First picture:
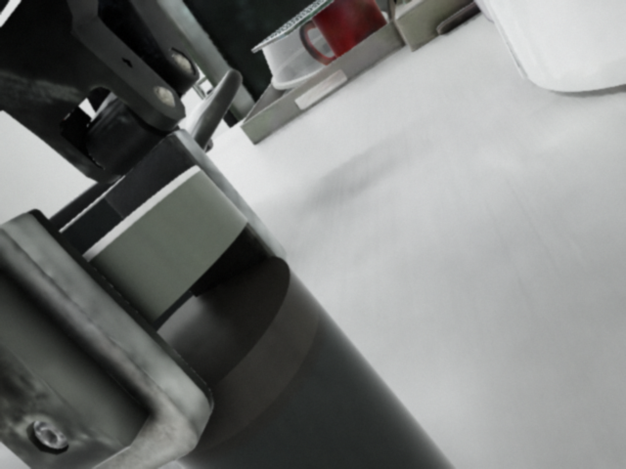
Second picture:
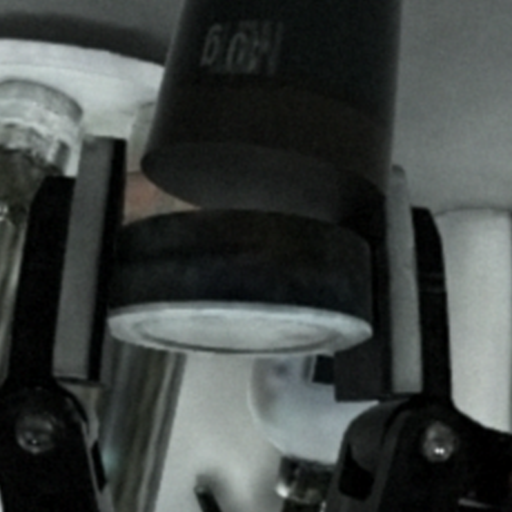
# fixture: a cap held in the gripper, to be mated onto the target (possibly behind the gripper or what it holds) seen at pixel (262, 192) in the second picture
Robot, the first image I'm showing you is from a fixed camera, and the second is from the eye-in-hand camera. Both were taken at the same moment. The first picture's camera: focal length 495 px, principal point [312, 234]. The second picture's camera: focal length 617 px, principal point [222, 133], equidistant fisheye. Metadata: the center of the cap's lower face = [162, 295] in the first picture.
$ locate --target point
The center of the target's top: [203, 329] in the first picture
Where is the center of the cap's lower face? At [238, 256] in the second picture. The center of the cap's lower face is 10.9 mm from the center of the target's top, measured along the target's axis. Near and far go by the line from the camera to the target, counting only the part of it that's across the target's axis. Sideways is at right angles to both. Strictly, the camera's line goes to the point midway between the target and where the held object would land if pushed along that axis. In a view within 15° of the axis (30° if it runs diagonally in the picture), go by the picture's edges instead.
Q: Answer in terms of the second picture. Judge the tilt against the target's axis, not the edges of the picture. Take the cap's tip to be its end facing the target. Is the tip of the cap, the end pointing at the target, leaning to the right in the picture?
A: No
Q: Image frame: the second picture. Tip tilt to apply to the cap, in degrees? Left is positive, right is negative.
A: -8°
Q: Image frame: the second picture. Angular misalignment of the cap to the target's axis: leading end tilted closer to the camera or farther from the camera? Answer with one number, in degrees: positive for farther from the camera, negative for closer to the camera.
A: +6
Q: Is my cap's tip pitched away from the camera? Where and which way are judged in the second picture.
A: Yes.
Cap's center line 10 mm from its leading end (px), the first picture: [121, 254]
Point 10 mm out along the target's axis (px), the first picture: [168, 293]
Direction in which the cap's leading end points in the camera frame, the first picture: [0.65, 0.73, 0.20]
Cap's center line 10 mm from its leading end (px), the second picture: [236, 319]
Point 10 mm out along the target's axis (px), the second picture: [250, 253]
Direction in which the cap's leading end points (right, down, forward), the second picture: [0.05, -0.88, 0.48]
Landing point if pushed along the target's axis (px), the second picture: [251, 190]
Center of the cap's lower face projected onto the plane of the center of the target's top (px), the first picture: [202, 335]
